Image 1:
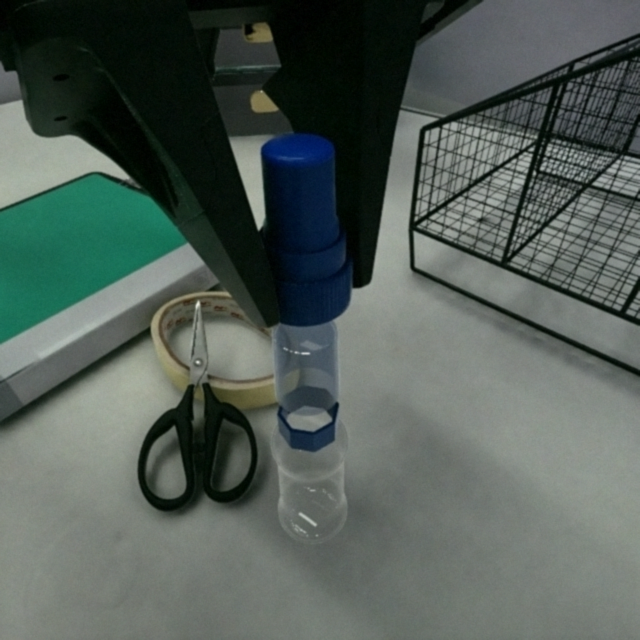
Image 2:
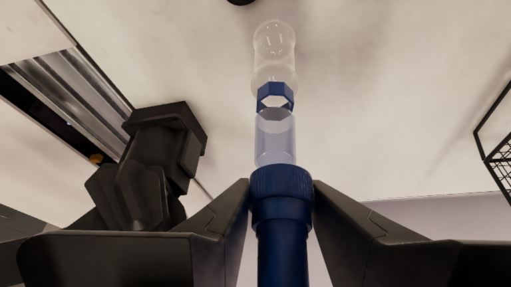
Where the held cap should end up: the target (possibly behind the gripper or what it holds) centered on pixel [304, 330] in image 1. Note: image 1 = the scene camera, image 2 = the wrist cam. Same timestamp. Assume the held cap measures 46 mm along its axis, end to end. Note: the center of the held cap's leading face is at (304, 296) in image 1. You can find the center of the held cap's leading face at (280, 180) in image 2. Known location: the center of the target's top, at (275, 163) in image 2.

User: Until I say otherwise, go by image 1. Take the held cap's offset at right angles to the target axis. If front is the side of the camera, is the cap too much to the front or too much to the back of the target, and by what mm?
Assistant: Too much to the back, 3 mm.
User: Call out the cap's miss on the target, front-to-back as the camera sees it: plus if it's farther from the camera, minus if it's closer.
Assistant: +3 mm
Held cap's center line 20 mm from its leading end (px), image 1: (301, 238)
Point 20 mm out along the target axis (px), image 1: (302, 277)
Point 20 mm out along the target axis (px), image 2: (275, 202)
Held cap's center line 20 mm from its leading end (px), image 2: (281, 224)
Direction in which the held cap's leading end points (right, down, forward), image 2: [0.04, -0.78, 0.63]
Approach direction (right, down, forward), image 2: [0.04, -0.78, 0.62]
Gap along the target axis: 11 mm
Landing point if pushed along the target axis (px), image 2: (279, 160)
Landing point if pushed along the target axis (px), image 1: (305, 323)
